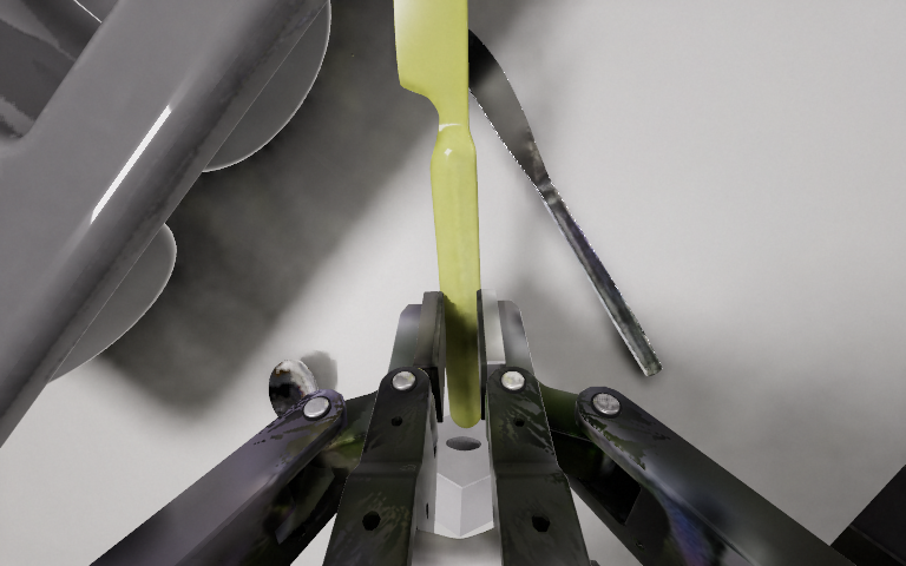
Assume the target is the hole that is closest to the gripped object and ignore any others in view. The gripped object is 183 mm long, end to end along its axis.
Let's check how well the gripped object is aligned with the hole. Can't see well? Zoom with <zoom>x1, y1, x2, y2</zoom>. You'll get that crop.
<zoom>330, 300, 580, 550</zoom>
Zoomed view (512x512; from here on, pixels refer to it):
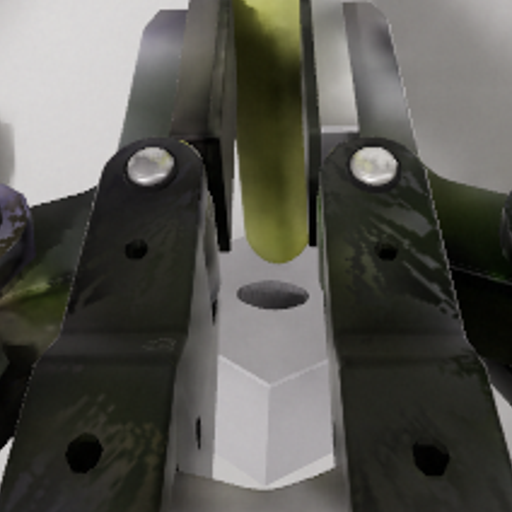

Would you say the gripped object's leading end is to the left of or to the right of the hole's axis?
Right

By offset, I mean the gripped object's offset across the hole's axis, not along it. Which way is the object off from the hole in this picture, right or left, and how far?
Right, 0.8 mm

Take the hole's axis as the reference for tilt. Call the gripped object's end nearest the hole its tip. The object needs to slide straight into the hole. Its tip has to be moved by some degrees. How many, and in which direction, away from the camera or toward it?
3 degrees, toward the camera.

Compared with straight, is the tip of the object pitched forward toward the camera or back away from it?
The tip is pitched back away from the camera.

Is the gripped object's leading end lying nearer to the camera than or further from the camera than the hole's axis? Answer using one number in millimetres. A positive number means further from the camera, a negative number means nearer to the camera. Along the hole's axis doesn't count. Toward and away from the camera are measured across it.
-9.3

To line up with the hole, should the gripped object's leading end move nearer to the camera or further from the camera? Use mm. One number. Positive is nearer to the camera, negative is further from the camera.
-9.3
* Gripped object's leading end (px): (278, 251)
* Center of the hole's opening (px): (272, 294)
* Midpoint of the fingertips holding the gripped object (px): (269, 26)
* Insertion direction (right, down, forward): [-0.02, 0.94, 0.35]
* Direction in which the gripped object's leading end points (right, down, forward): [0.05, 0.92, 0.39]
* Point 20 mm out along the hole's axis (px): (276, 219)

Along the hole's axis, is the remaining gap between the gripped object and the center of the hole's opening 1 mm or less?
No
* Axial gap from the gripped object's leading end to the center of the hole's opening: 20.1 mm
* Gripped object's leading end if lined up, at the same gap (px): (276, 219)
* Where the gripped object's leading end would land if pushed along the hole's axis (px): (275, 330)
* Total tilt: 5°
